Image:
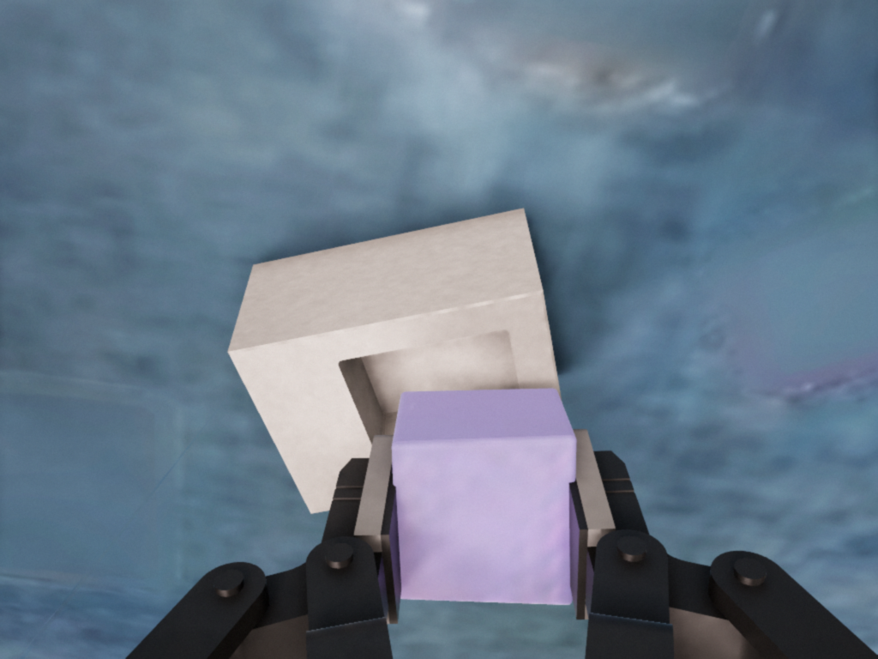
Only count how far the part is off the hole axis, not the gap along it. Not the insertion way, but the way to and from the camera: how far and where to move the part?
2.7 mm closer to the camera

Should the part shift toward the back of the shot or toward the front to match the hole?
Toward the front

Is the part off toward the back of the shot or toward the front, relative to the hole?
Toward the back

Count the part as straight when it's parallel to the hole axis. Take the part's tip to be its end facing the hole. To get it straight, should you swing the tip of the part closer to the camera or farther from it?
closer

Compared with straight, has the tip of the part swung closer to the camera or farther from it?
farther

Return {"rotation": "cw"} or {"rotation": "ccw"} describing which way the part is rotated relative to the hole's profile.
{"rotation": "cw"}

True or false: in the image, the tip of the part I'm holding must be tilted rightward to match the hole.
False

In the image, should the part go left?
Yes

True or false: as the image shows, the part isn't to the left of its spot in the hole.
True
